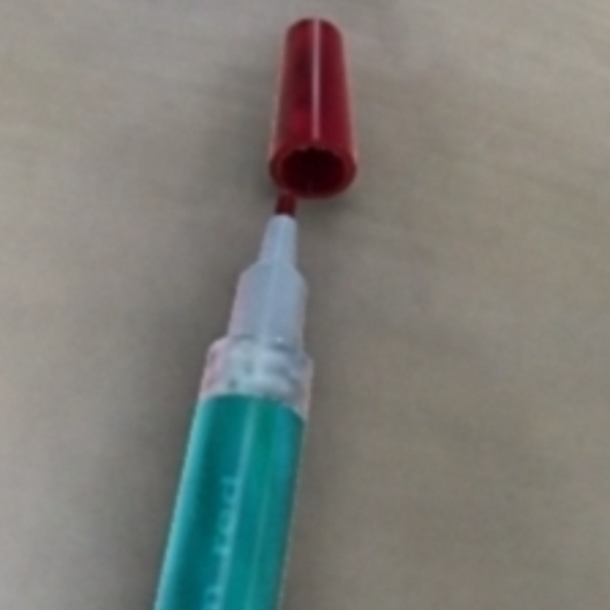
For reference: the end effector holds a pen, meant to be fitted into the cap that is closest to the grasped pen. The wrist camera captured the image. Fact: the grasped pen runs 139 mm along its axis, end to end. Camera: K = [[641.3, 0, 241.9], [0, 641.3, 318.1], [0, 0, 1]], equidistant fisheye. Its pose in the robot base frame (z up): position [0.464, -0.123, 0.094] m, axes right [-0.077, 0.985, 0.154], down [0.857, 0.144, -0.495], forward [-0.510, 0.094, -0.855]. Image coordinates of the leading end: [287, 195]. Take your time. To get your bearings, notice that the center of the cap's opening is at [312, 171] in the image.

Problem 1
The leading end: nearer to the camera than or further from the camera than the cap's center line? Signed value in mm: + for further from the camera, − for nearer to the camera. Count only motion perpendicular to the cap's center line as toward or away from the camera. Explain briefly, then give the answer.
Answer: Leading end at [287, 195], cap at [312, 171]
Gap along the axis ≈ 6.8 mm
Pushed straight in, it lands at [289, 168]
Its miss has a component of 2.4 px nearer to the camera
Scale that way ≈ 3.65 px/mm
Offset = 2.4 / 3.65 = 0.7 mm
=> -0.7
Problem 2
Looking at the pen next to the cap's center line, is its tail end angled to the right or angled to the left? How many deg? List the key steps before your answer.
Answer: Leading end at [287, 195]
50 mm back along its center line: [244, 458]
If it were straight, that would be at [272, 464]
The difference has a component of 28.6 px to the left
At about 7.08 px/mm, that's 28.6 / 7.08 = 4.0 mm
Its tail end leans asin(4.0 / 50) = 5° that way, so its leading end points to the right
=> left, 5°
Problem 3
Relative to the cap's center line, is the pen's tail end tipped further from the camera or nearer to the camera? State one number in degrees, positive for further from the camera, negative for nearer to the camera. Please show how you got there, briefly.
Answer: Leading end at [287, 195]
50 mm back along its center line: [244, 458]
If it were straight, that would be at [272, 464]
The difference has a component of 3.2 px nearer to the camera
At about 2.16 px/mm, that's 3.2 / 2.16 = 1.5 mm
Its tail end leans asin(1.5 / 50) = 2° that way, so its leading end points further from the camera
=> -2
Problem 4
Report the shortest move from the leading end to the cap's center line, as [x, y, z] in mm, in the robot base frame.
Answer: [0.0, 4.5, 0.2]
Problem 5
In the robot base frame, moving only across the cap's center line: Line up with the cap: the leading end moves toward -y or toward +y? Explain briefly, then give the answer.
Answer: Move to the right ≈ 4.4 mm, along [0.00, 0.98, 0.20]
Move further from the camera ≈ 0.7 mm, along [-0.01, 0.20, -0.98]
y: 4.4 × 0.98 + 0.7 × 0.2 = 4.5 mm
=> +y
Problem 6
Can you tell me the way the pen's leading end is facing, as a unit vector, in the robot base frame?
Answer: [-1.00, 0.09, -0.01]
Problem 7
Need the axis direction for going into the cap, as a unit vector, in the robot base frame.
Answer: [-1.00, 0.00, 0.01]
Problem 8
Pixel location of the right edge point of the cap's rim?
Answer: [345, 172]
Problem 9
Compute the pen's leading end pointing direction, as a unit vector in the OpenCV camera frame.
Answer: [0.16, -0.84, 0.52]
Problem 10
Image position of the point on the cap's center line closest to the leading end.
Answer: [312, 198]
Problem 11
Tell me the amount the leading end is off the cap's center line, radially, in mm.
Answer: 4.5 mm
